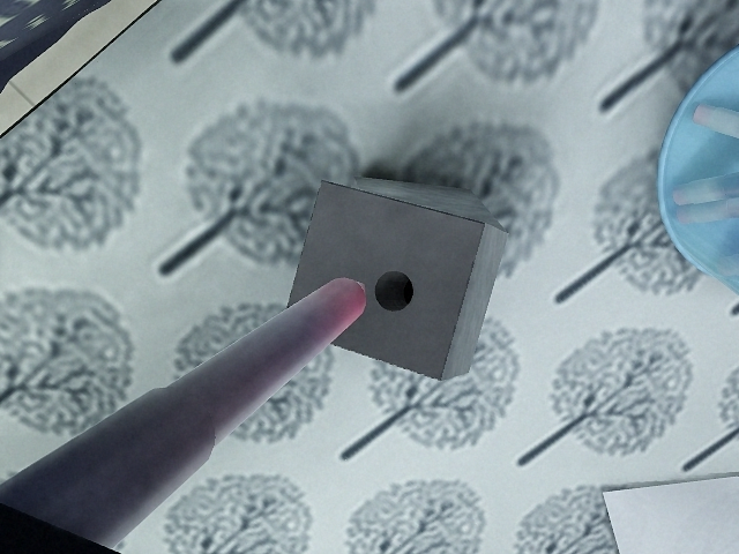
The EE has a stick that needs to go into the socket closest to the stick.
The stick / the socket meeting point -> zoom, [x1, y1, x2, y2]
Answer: [270, 180, 460, 370]
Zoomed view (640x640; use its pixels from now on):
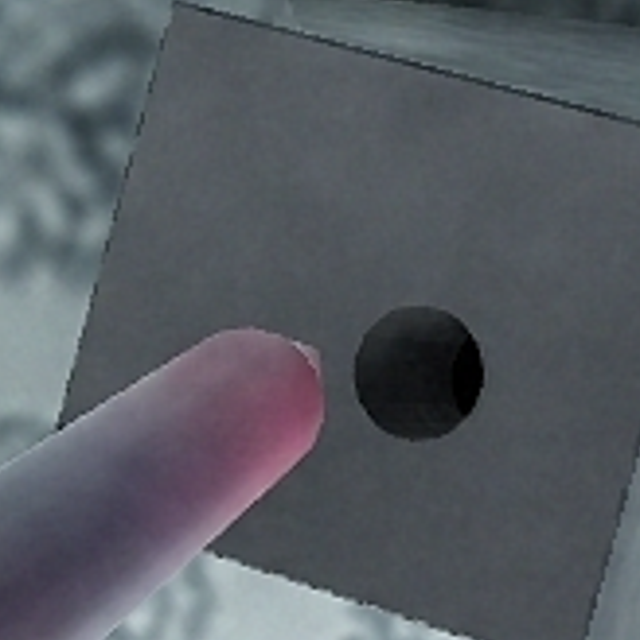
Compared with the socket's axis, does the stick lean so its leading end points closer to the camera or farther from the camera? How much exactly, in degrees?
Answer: farther, 9 deg
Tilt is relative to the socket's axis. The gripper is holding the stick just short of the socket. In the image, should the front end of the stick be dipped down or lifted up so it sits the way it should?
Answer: down
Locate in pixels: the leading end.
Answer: (305, 360)
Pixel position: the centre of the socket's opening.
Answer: (417, 373)
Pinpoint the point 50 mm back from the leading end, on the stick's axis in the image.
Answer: (85, 527)
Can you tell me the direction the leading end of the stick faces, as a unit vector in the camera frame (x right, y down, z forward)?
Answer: [0.19, -0.14, 0.97]
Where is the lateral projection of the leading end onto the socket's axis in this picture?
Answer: (307, 365)
